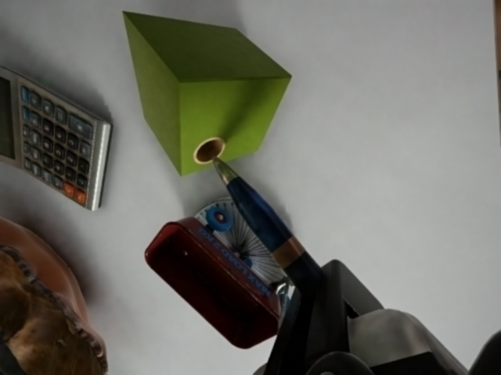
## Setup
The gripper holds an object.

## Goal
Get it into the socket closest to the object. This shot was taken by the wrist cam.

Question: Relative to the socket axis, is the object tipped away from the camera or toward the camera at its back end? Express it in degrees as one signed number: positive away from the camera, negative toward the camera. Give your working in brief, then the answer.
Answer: If it were straight, the object would be seen about 57° from end-on
It's seen about 57° from end-on
Its back end leans 57 - 57 = 0°
Final answer: 0
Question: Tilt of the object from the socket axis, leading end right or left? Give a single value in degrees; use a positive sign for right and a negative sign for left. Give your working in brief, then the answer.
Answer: Leading end at [214, 158]
50 mm back along its center line: [291, 256]
If it were straight, that would be at [288, 258]
The difference has a component of 3.6 px right
At about 2.89 px/mm, that's 3.6 / 2.89 = 1.2 mm
Its back end leans asin(1.2 / 50) = 1° that way, so its leading end points left
Final answer: -1
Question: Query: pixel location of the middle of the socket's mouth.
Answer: [209, 151]
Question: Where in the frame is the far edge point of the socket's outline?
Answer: [214, 158]
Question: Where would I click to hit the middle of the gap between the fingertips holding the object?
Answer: [335, 294]
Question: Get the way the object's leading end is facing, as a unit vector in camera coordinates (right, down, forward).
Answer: [-0.60, -0.73, 0.32]
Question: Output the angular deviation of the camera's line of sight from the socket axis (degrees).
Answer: 55°
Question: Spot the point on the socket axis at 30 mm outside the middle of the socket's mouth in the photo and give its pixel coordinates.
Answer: [250, 205]
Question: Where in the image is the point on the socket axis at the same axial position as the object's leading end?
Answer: [213, 156]
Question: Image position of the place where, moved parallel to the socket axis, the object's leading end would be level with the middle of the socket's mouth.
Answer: [210, 153]
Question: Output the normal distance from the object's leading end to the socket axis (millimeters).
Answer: 1.6 mm
